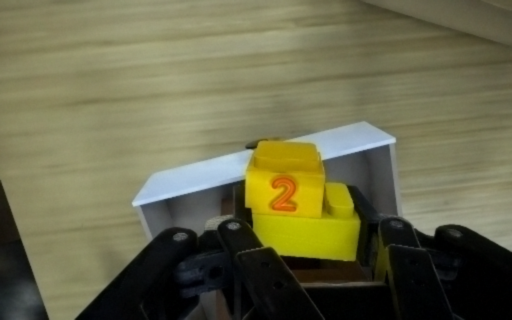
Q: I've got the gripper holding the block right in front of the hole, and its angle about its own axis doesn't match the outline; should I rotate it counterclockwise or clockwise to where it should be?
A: Rotate it 10° counterclockwise.
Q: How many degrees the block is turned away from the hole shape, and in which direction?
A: 10° clockwise
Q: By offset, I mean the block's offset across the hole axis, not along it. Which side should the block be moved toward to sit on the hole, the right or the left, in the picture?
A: left
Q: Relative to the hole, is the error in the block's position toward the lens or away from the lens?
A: Toward the lens
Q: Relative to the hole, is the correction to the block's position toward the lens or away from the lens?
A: Away from the lens
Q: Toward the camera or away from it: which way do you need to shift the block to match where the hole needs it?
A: Away
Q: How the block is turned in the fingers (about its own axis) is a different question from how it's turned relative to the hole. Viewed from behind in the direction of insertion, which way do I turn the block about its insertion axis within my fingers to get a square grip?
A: Anticlockwise
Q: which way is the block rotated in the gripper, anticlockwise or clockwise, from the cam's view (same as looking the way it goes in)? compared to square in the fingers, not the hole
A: clockwise
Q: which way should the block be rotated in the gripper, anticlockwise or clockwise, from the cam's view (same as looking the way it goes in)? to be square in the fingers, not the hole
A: anticlockwise
